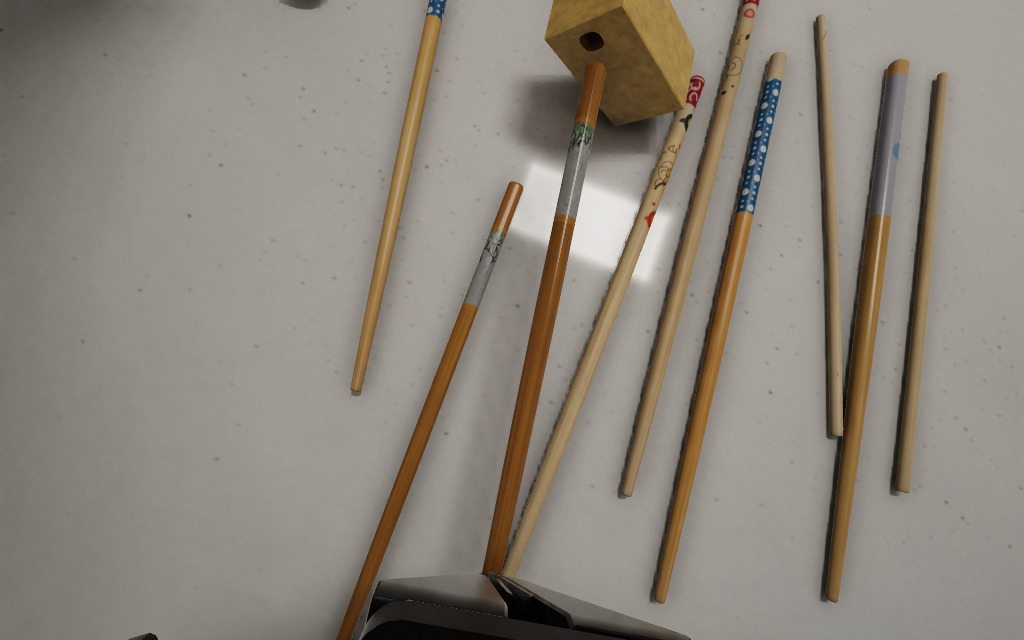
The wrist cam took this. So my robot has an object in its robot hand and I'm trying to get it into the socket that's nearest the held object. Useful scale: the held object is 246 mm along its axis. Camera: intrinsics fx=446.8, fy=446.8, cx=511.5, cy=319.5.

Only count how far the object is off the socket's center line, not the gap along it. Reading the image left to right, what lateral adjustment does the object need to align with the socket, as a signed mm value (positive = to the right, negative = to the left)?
-4 mm
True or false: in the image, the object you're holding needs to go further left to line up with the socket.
True
